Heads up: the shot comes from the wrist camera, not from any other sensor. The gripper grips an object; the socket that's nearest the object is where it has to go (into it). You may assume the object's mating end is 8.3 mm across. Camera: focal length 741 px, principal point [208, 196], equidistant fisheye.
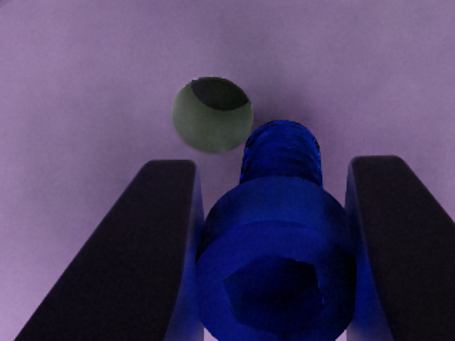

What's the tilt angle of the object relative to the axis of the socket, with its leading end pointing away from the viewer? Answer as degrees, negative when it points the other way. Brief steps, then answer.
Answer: Leading end at [282, 153]
20 mm back along its center line: [274, 245]
If it were straight, that would be at [276, 247]
The difference has a component of 2.2 px toward the viewer
At about 10.22 px/mm, that's 2.2 / 10.22 = 0.2 mm
Its back end leans asin(0.2 / 20) = 1° that way, so its leading end points away from the viewer
Final answer: 1
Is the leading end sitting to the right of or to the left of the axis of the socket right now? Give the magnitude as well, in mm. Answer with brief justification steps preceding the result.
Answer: Leading end at [282, 153], socket at [211, 116]
Gap along the axis ≈ 3.0 mm
Pushed straight in, it lands at [282, 143]
Its miss has a component of 74.4 px to the right
Scale that way ≈ 8.94 px/mm
Offset = 74.4 / 8.94 = 8.3 mm
Final answer: 8.3 mm right
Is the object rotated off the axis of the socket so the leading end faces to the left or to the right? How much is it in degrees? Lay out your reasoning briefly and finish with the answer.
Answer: Leading end at [282, 153]
20 mm back along its center line: [274, 245]
If it were straight, that would be at [276, 247]
The difference has a component of 1.7 px to the left
At about 11.79 px/mm, that's 1.7 / 11.79 = 0.1 mm
Its back end leans asin(0.1 / 20) = 0° that way
Final answer: 0 deg
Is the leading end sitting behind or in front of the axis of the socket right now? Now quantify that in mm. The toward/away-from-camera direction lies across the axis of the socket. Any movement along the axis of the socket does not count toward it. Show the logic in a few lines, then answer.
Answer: Leading end at [282, 153], socket at [211, 116]
Gap along the axis ≈ 3.0 mm
Pushed straight in, it lands at [282, 143]
Its miss has a component of 14.3 px away from the viewer
Scale that way ≈ 8.29 px/mm
Offset = 14.3 / 8.29 = 1.7 mm
Final answer: 1.7 mm behind
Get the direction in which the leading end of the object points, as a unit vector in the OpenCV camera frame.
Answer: [0.12, -0.44, 0.89]
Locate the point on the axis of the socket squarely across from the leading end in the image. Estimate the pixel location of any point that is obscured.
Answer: [208, 125]
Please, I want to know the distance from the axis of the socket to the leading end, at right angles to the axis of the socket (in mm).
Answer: 8.5
